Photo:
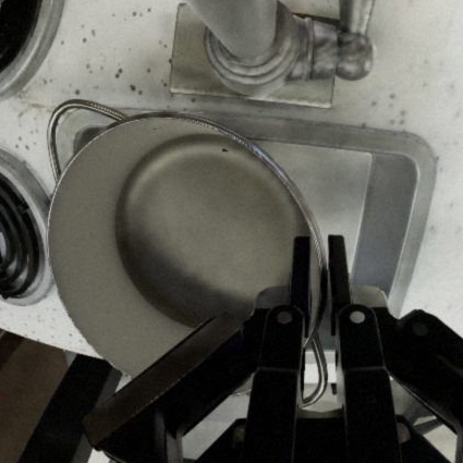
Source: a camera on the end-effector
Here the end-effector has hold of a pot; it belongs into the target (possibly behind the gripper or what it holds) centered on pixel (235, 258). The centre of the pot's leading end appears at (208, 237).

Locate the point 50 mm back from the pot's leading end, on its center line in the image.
(173, 267)
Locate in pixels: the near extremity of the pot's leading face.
(232, 148)
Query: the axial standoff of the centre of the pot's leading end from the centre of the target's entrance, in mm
23.6 mm
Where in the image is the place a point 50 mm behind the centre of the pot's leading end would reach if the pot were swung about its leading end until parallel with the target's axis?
(192, 285)
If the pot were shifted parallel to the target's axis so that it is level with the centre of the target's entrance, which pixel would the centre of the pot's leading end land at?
(213, 221)
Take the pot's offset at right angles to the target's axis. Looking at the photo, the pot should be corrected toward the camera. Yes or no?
No
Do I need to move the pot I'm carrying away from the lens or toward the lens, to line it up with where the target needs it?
I need to move it away from the lens.
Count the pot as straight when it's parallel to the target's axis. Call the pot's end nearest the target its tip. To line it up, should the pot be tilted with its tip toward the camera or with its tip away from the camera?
Tilt it 7° with its tip toward the camera.
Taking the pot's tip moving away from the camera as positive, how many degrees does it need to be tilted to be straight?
-7°
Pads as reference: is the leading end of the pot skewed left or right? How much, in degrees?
Right, 1°
